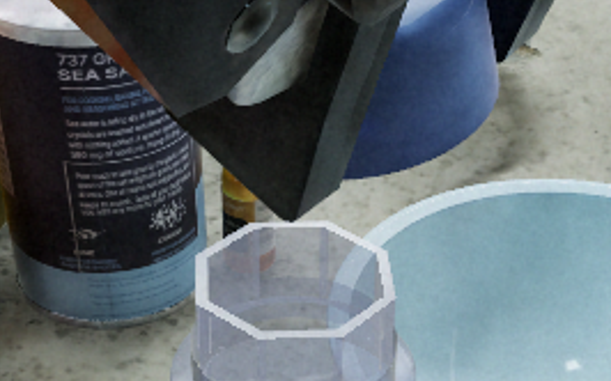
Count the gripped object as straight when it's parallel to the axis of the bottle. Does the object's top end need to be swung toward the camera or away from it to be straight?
The top end needs to be swung away from the camera.
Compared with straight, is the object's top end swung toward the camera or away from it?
The top end is swung toward the camera.
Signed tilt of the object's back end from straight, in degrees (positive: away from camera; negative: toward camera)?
-4°
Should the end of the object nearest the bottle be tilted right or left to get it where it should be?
left
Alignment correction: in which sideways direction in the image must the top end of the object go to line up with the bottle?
Right
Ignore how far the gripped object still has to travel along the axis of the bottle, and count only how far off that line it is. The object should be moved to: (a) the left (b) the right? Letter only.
a
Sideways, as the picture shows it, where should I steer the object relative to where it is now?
Further left
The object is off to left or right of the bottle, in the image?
Right
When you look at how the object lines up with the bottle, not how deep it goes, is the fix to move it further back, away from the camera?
No
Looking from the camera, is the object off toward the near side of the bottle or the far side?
Far side
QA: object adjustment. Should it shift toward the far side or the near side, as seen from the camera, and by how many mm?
Near side, 6.0 mm
